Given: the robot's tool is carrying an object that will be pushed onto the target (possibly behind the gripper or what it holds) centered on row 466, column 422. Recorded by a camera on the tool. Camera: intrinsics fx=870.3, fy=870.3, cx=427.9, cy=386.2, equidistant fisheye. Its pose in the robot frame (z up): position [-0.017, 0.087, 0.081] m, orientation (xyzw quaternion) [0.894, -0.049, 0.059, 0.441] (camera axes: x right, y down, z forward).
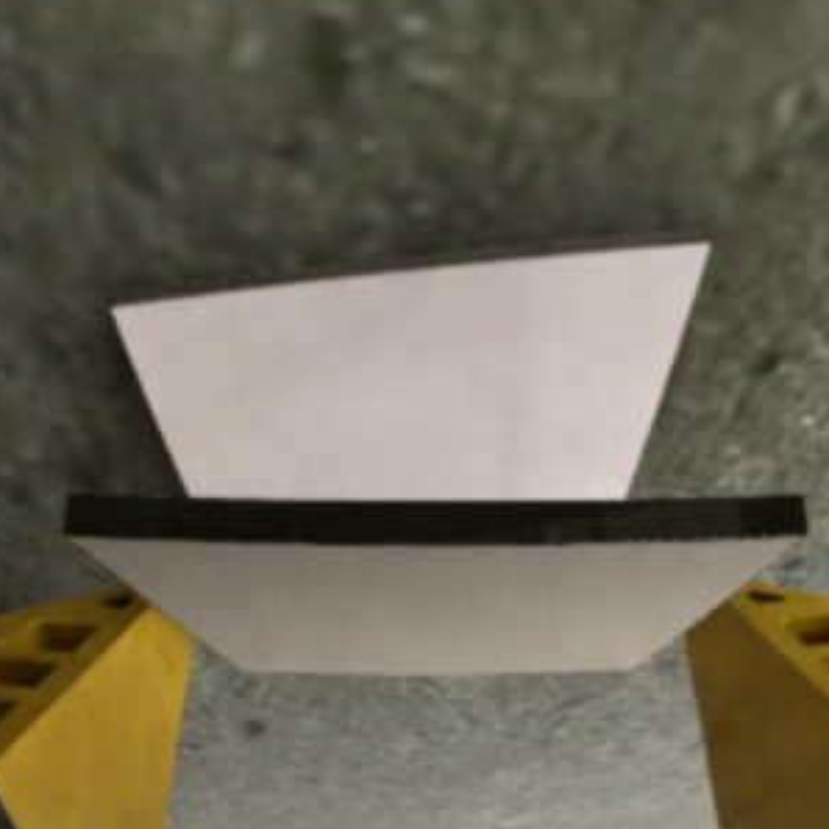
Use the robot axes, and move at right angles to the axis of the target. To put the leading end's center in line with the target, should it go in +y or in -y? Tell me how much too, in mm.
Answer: 0 mm

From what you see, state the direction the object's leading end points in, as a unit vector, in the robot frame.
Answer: [0.15, 0.18, -0.97]

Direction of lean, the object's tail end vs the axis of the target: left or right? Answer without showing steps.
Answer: left

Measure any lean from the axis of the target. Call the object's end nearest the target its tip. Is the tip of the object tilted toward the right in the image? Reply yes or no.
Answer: yes

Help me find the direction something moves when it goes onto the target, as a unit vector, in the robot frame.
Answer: [0.00, 0.00, -1.00]

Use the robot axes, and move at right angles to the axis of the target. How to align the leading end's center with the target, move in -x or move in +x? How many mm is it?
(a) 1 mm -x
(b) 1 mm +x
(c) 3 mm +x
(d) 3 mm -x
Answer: b

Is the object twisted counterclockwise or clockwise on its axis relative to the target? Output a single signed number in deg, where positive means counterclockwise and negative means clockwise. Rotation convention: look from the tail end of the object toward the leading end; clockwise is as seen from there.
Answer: 1.4

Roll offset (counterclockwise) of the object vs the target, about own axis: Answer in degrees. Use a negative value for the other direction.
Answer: 1.4

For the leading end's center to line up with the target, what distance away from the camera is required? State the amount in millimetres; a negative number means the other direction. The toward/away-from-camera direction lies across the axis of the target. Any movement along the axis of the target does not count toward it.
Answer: 0

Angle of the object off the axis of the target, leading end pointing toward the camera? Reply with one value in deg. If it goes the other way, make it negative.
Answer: 9.9

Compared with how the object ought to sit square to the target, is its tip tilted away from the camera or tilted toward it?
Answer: Toward it
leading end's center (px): [439, 600]
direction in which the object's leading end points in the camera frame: [0.00, -0.89, 0.46]
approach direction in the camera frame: [-0.15, -0.78, 0.60]
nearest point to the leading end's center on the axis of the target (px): [445, 599]
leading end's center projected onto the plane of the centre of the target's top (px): [416, 466]
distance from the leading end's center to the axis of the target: 1 mm
